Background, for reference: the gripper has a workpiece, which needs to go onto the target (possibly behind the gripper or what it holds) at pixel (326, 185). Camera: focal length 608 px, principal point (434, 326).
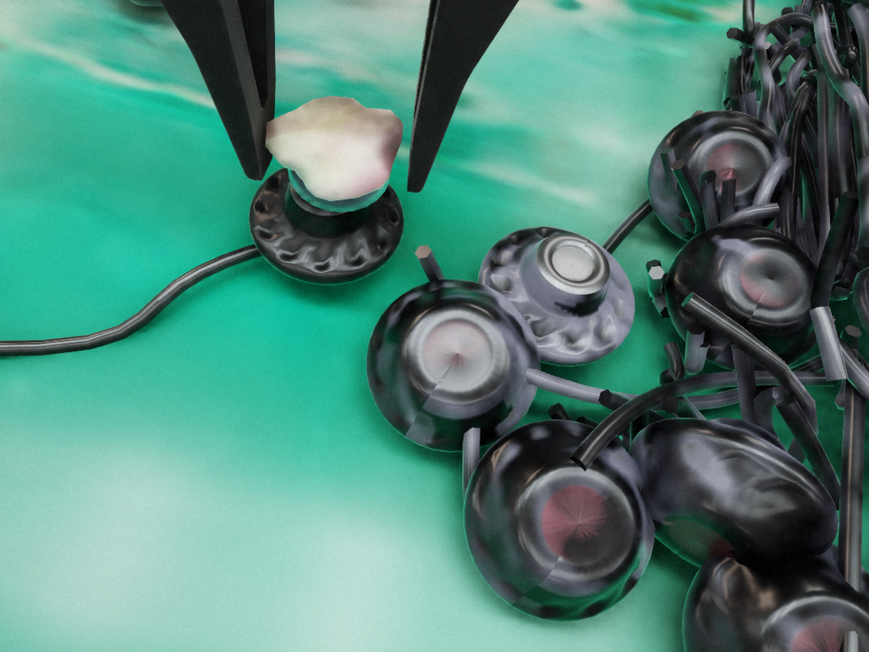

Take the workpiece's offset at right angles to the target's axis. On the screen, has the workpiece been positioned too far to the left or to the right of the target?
It has been positioned too far to the right.
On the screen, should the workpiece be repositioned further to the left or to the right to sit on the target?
It should be repositioned further to the left.
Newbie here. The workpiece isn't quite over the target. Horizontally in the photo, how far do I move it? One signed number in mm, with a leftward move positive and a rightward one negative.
+3.2 mm
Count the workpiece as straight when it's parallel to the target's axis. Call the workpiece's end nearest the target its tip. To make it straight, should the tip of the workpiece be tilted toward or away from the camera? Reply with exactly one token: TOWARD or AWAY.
TOWARD
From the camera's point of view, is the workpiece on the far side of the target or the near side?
The far side
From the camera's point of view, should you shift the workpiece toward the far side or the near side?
The near side
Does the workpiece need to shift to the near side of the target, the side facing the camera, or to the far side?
near
